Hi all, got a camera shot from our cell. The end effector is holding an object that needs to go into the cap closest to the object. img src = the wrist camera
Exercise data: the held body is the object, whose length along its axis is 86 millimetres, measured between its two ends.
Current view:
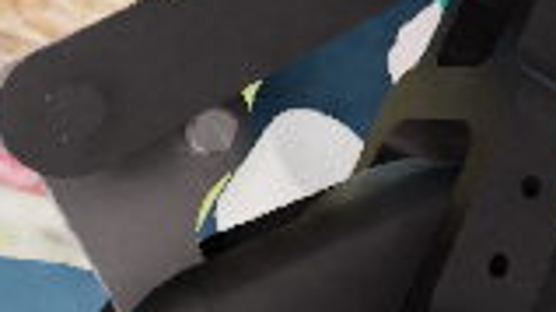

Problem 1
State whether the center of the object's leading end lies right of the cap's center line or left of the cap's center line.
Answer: Right

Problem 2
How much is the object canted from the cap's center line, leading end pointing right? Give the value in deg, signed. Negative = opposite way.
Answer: -12

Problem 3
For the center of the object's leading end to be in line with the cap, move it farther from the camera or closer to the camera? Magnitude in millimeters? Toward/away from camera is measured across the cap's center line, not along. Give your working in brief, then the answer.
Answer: Leading end at (422,87), cap at (327,156)
Gap along the axis ≈ 28.2 mm
Pushed straight in, it lands at (345,183)
Its miss has a component of 10.1 px closer to the camera
Scale that way ≈ 2.94 px/mm
Offset = 10.1 / 2.94 = 3.4 mm
=> Farther, 3.4 mm

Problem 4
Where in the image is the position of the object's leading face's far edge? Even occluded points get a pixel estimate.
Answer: (434,70)

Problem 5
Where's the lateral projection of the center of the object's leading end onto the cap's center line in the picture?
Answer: (402,60)
